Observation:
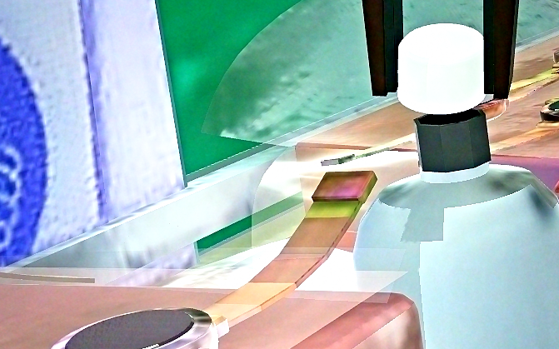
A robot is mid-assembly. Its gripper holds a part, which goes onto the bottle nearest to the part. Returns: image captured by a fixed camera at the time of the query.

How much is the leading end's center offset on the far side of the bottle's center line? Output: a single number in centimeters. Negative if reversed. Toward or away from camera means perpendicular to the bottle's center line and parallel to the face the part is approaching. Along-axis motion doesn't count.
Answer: 0.4
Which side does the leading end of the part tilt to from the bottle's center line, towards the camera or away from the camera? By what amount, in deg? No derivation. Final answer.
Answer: 17° away
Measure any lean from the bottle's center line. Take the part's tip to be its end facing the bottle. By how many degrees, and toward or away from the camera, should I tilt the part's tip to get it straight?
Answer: 17 degrees, toward the camera.
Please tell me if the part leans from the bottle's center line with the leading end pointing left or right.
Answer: Left
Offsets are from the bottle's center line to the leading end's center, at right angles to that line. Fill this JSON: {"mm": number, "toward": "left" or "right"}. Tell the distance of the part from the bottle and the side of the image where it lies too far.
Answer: {"mm": 1, "toward": "left"}
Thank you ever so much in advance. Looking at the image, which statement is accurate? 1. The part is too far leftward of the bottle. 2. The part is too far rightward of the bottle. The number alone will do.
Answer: 1
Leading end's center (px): (441, 93)
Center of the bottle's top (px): (448, 117)
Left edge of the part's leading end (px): (397, 95)
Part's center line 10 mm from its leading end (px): (441, 64)
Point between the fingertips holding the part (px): (443, 79)
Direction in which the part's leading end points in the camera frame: [0.06, 0.83, 0.55]
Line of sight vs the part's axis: 62°
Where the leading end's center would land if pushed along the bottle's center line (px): (444, 114)
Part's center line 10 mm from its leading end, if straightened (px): (437, 62)
